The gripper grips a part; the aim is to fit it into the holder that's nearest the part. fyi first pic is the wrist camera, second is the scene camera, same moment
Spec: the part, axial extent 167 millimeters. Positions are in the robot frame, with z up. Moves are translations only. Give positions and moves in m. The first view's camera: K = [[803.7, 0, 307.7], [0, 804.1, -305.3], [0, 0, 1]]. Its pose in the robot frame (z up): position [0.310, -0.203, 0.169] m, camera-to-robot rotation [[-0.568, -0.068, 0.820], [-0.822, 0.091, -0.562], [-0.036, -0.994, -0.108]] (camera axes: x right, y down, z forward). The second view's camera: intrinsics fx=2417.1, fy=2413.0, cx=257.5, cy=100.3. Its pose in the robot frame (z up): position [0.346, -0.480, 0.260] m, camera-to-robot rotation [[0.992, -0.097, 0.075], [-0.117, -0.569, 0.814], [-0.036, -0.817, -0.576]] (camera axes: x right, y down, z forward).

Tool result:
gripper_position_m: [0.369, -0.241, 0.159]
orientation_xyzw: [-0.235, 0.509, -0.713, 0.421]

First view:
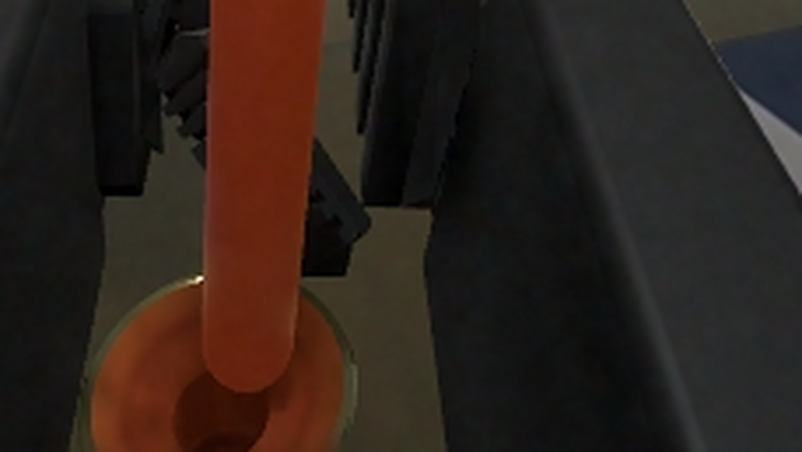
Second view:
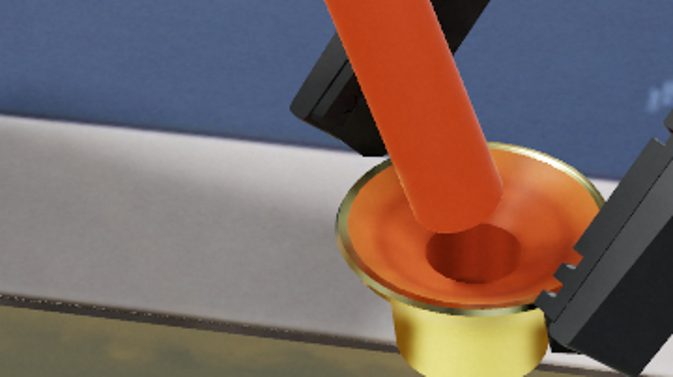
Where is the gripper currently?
[0.369, -0.241, 0.159]
